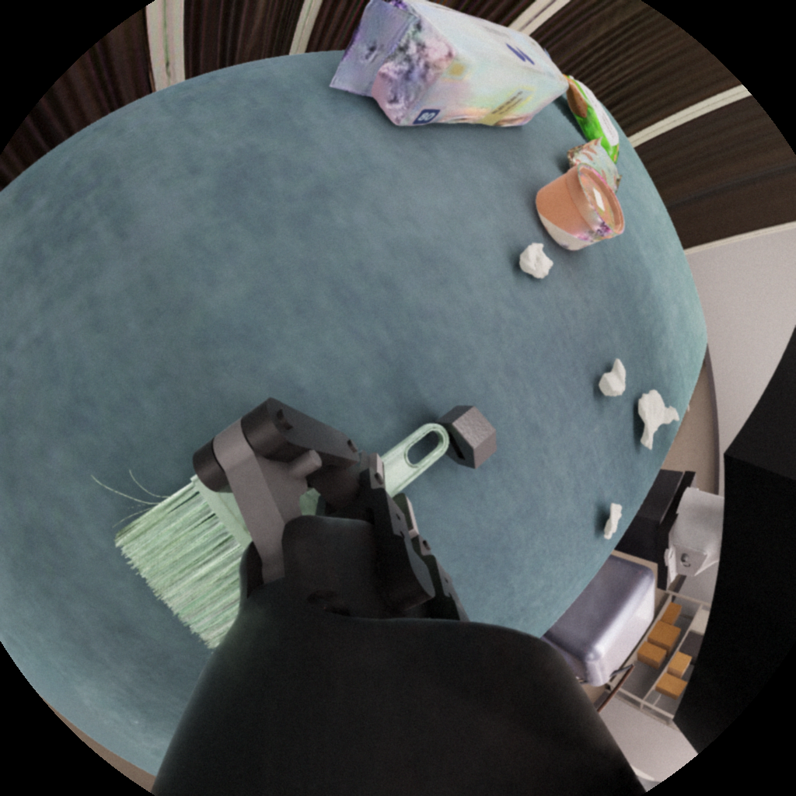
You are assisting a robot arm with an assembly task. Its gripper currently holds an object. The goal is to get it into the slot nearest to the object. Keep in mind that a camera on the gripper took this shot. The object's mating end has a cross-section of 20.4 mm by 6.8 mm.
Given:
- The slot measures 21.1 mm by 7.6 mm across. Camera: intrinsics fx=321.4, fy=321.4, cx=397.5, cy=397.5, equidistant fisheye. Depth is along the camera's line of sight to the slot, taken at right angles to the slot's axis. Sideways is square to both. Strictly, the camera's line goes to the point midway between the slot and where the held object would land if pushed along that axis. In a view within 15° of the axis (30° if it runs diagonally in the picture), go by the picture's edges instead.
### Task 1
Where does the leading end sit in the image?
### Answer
(444, 430)
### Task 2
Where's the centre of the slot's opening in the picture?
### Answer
(455, 445)
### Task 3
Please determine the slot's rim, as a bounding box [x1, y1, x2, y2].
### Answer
[444, 430, 465, 460]
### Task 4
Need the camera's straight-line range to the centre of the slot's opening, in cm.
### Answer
19.6 cm
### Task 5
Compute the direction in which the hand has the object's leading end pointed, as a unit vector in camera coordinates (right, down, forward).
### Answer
[0.76, -0.54, 0.36]
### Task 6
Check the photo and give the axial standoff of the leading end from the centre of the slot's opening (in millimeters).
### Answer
1.6
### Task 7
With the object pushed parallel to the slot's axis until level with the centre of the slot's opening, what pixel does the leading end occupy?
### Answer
(446, 429)
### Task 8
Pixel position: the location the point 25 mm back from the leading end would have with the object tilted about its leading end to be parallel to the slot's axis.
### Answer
(411, 455)
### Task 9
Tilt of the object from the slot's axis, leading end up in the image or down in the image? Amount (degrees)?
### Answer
1° up
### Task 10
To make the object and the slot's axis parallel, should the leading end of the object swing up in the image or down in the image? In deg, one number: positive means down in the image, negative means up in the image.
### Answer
1
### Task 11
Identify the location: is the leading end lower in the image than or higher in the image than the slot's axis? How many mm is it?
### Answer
11.0 mm higher
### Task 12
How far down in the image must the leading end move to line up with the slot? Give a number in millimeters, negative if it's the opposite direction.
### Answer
11.0
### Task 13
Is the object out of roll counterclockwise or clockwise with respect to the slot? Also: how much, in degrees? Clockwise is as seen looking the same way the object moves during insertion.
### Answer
2° counterclockwise
